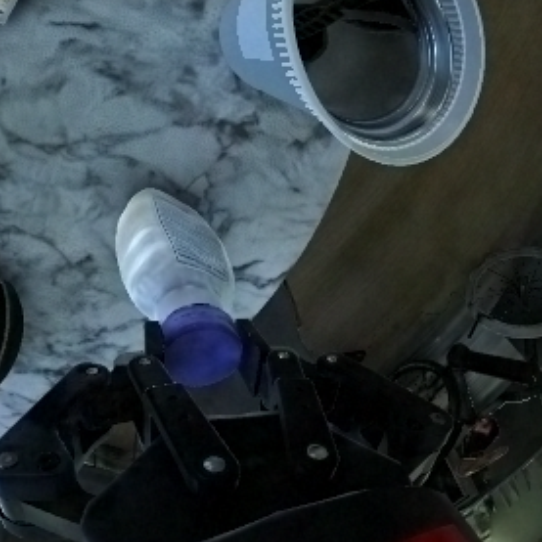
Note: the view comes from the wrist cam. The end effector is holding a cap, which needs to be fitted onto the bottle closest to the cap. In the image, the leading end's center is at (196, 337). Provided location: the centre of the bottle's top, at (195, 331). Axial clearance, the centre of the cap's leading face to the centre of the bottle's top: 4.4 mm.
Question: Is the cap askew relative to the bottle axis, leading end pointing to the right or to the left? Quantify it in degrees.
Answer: 3° right
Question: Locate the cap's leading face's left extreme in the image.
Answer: (156, 347)
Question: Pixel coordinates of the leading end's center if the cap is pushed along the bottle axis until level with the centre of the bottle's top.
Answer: (195, 331)
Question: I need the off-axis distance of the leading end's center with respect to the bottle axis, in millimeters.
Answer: 0.0
